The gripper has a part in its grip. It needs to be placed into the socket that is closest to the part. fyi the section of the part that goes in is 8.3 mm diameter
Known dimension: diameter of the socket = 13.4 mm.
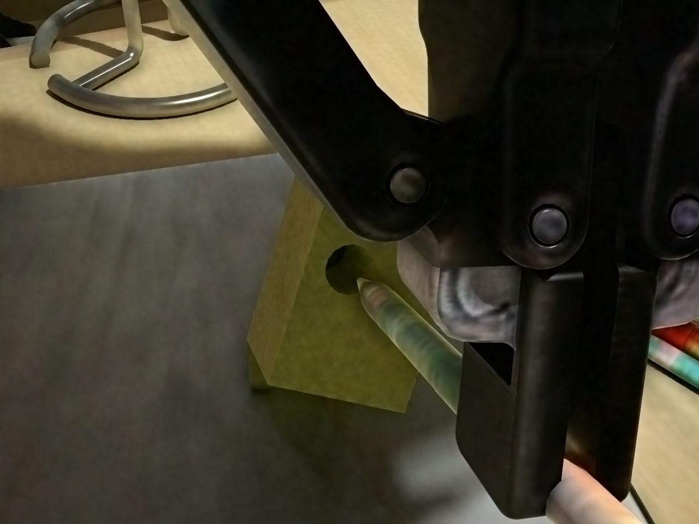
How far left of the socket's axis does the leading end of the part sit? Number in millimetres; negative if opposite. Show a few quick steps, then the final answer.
Leading end at (359, 279), socket at (350, 269)
Gap along the axis ≈ 0.1 mm
Pushed straight in, it lands at (358, 279)
Its miss has a component of 8.5 px right
Scale that way ≈ 3.66 px/mm
Offset = 8.5 / 3.66 = 2.3 mm
Final answer: -2.3
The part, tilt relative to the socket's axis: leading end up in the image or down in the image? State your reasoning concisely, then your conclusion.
Leading end at (359, 279)
50 mm back along its center line: (423, 347)
If it were straight, that would be at (423, 335)
The difference has a component of 11.2 px down in the image
At about 4.6 px/mm, that's 11.2 / 4.6 = 2.4 mm
Its tail end leans asin(2.4 / 50) = 3° that way, so its leading end points up in the image
Final answer: Up
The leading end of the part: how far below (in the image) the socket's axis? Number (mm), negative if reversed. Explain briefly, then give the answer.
Leading end at (359, 279), socket at (350, 269)
Gap along the axis ≈ 0.1 mm
Pushed straight in, it lands at (358, 279)
Its miss has a component of 10.5 px down in the image
Scale that way ≈ 3.68 px/mm
Offset = 10.5 / 3.68 = 2.9 mm
Final answer: 2.9
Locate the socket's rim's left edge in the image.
(325, 271)
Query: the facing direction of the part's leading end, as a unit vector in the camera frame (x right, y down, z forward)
[-0.26, -0.26, 0.93]
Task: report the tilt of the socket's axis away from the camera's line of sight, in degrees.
20
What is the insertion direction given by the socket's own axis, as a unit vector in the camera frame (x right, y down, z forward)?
[-0.26, -0.21, 0.94]
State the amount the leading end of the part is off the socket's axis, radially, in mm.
3.7
